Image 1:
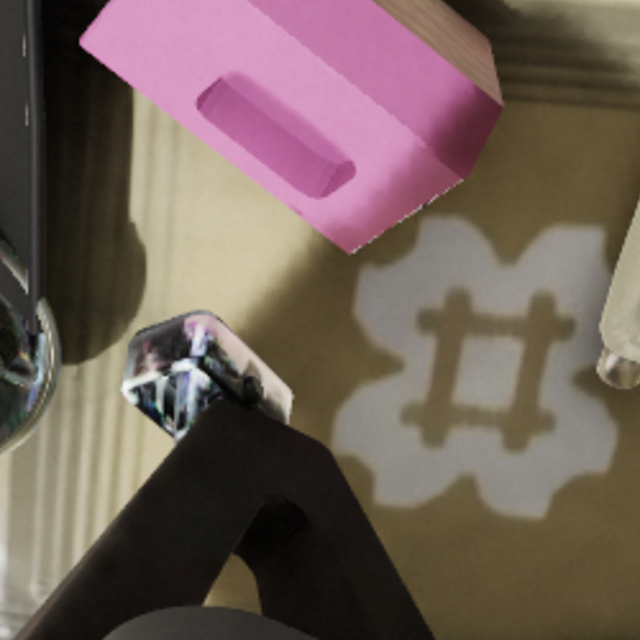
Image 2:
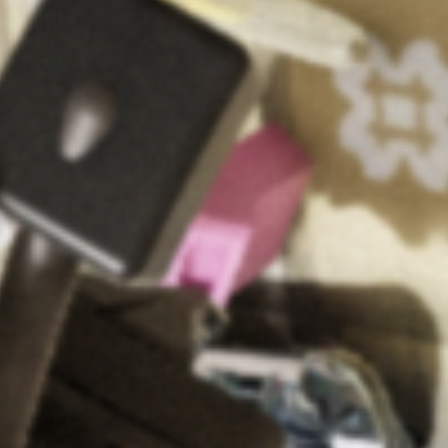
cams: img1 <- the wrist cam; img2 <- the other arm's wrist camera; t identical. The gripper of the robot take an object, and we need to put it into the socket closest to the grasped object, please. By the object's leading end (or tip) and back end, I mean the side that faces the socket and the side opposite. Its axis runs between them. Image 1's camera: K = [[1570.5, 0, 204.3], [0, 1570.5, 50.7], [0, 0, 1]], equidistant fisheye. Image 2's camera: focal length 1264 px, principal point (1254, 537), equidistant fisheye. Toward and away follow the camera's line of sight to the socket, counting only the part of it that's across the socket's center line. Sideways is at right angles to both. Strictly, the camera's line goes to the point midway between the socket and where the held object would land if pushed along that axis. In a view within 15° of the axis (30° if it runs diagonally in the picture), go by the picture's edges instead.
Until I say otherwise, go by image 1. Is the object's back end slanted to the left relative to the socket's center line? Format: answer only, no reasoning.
no
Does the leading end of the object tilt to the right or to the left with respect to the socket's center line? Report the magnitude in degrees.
left, 23°
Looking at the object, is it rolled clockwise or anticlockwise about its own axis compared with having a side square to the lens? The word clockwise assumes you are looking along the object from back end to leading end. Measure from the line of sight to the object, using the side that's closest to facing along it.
anticlockwise
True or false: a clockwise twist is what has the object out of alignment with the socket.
True
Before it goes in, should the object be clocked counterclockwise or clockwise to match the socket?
counterclockwise
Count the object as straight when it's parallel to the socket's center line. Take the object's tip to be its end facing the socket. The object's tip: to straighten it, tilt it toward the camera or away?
Toward, by 15°.
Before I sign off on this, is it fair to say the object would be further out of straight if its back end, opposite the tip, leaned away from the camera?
No
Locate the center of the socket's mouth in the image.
(276, 136)
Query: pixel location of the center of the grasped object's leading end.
(212, 365)
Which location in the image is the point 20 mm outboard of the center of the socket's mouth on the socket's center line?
(197, 259)
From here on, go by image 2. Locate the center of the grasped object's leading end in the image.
(196, 325)
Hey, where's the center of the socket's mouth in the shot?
(202, 267)
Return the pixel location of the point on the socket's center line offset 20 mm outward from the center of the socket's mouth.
(200, 317)
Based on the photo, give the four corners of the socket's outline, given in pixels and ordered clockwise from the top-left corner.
(192, 237), (232, 246), (212, 297), (174, 288)
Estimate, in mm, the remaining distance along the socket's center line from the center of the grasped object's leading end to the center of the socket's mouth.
30.9 mm
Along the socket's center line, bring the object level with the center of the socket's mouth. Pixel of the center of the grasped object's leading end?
(200, 247)
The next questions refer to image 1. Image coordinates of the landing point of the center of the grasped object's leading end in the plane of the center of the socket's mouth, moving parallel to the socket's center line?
(334, 163)
